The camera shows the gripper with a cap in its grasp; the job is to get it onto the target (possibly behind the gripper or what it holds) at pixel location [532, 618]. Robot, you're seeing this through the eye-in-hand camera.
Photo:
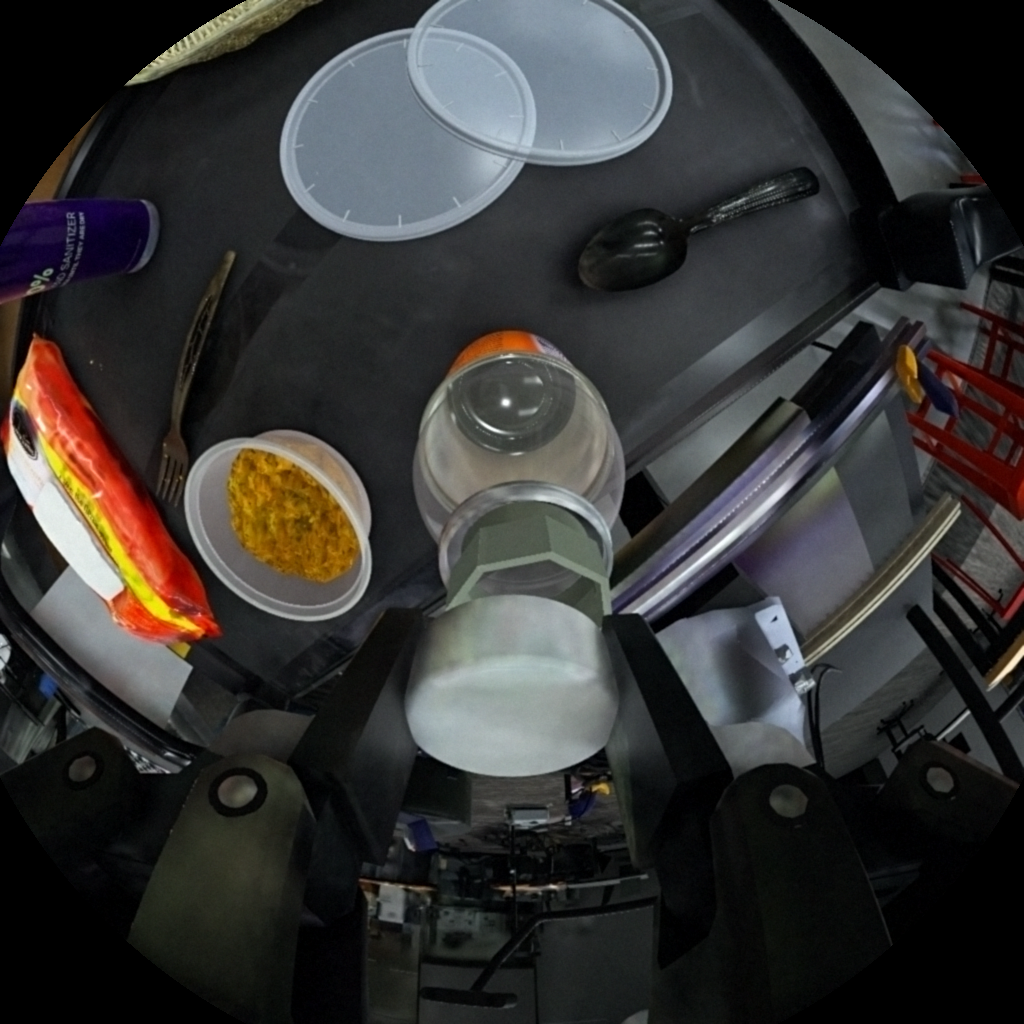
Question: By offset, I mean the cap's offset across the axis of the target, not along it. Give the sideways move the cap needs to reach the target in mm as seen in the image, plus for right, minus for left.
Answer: +3.9 mm
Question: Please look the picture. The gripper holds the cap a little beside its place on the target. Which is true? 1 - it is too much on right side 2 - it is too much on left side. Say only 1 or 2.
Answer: 2
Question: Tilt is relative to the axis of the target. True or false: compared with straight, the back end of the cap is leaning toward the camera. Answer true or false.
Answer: true
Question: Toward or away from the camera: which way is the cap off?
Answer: Away from the camera
